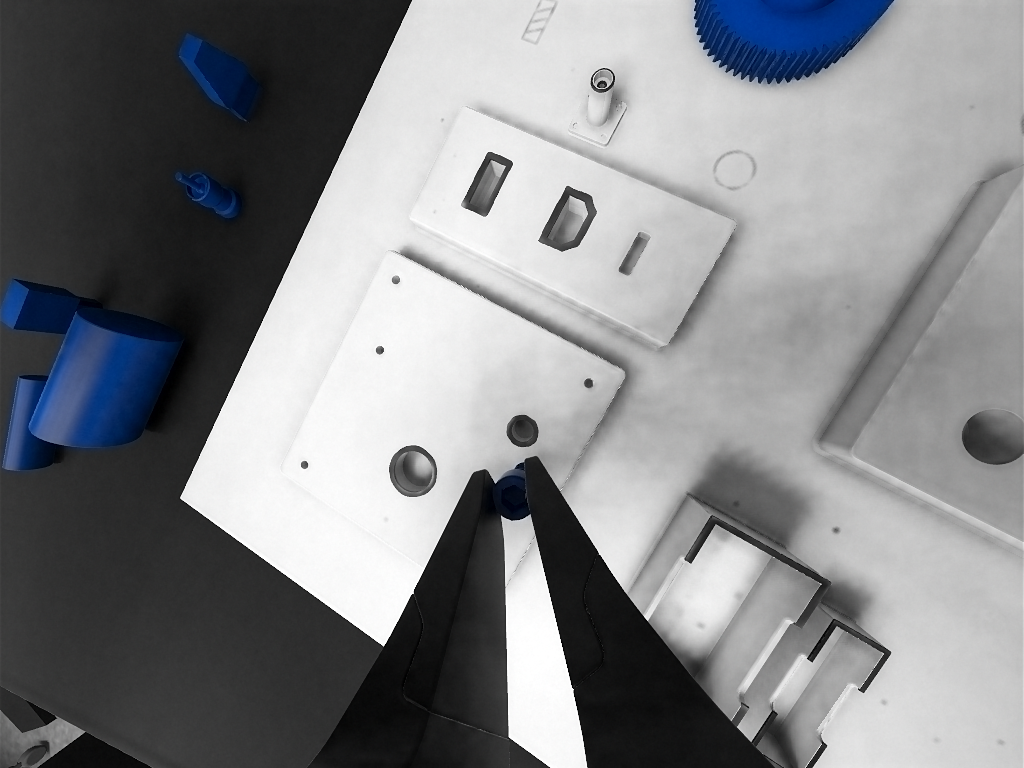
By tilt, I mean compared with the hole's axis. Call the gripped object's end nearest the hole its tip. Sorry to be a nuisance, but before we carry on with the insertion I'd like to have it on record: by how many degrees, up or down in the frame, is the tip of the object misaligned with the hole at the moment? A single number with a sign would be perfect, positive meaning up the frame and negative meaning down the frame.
-2°
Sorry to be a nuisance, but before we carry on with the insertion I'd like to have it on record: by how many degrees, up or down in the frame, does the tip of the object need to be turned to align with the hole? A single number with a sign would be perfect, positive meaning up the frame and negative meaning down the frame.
+2°
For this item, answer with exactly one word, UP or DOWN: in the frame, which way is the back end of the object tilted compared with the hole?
UP
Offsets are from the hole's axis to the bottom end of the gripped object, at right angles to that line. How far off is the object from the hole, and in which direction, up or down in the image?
14.6 mm down
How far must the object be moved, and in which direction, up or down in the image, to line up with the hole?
14.6 mm up
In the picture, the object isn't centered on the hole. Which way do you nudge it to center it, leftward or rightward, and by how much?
Leftward, 1.6 mm
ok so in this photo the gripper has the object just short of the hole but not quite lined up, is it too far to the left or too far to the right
too far to the right
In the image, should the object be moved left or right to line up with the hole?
Left
